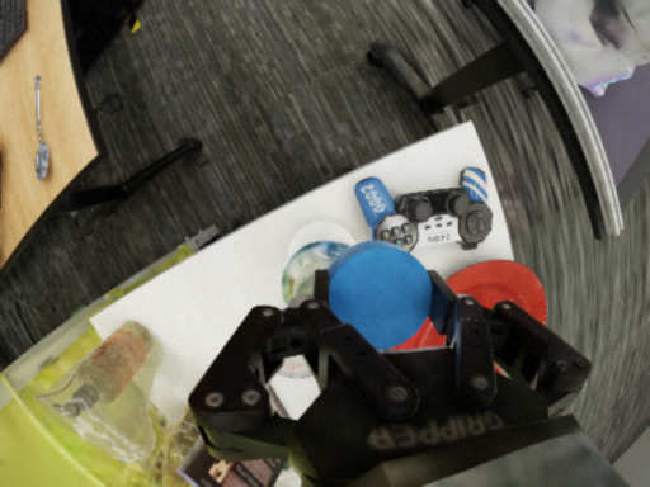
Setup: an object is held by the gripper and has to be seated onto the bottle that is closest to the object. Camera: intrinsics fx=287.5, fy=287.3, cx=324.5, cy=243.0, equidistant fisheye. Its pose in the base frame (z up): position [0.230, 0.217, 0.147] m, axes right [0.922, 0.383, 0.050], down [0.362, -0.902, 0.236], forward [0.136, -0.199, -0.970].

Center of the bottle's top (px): (330,305)
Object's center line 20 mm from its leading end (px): (380,300)
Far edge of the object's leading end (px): (385,330)
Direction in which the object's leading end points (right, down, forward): [-0.03, -0.16, 0.99]
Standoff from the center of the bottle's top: 14.6 mm
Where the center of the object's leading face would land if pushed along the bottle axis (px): (368,280)
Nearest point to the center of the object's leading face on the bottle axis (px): (332,315)
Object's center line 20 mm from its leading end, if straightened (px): (381,303)
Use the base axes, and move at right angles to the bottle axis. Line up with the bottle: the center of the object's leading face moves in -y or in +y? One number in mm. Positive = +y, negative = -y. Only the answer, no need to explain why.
-25.0
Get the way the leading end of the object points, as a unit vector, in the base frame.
[0.05, -0.06, -1.00]
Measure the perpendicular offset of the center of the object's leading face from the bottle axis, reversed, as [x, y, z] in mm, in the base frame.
[-16.3, -25.0, 0.0]
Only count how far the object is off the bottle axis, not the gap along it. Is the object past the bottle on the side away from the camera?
No
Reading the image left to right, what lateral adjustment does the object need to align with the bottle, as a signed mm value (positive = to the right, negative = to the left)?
-28.6 mm
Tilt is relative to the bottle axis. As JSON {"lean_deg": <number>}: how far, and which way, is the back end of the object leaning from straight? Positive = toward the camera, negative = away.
{"lean_deg": 4.6}
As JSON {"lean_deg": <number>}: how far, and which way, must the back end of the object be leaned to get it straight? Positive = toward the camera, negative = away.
{"lean_deg": -4.6}
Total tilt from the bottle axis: 4.6°
